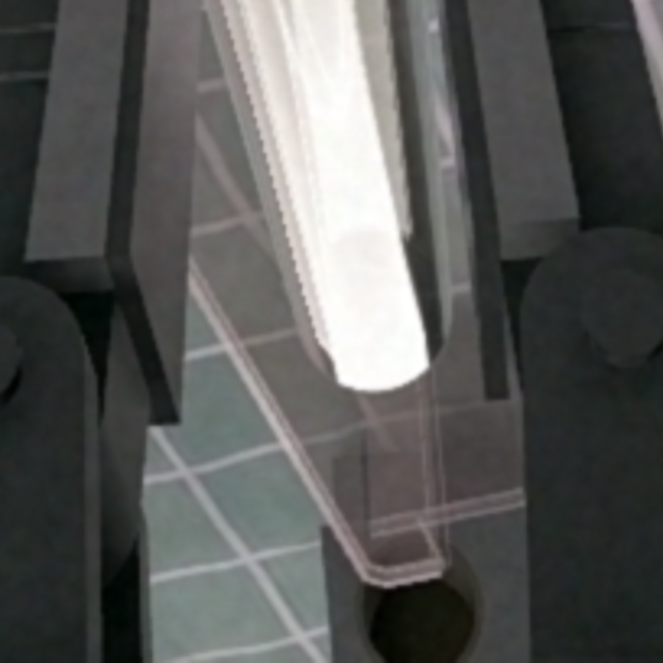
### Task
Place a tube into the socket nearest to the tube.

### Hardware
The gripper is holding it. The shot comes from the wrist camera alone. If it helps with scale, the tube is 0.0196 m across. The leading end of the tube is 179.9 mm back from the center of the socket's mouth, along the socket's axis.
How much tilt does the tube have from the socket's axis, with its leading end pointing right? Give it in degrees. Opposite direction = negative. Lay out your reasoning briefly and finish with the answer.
Leading end at (374, 306)
50 mm back along its center line: (342, 135)
If it were straight, that would be at (343, 108)
The difference has a component of 1.3 px left
At about 9.92 px/mm, that's 1.3 / 9.92 = 0.1 mm
Its back end leans asin(0.1 / 50) = 0° that way
=> 0
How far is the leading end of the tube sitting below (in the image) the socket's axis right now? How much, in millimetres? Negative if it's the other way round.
11.5
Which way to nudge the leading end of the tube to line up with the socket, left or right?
left
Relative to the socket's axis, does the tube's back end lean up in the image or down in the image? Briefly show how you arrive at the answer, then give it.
Leading end at (374, 306)
50 mm back along its center line: (342, 135)
If it were straight, that would be at (343, 108)
The difference has a component of 26.8 px down in the image
At about 9.53 px/mm, that's 26.8 / 9.53 = 2.8 mm
Its back end leans asin(2.8 / 50) = 3° that way, so its leading end points up in the image
=> down
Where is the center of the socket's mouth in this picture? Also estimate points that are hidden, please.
(418, 607)
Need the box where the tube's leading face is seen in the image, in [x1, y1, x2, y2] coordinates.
[294, 224, 454, 394]
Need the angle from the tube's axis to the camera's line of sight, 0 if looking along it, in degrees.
18°
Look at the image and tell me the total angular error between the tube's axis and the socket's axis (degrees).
3°
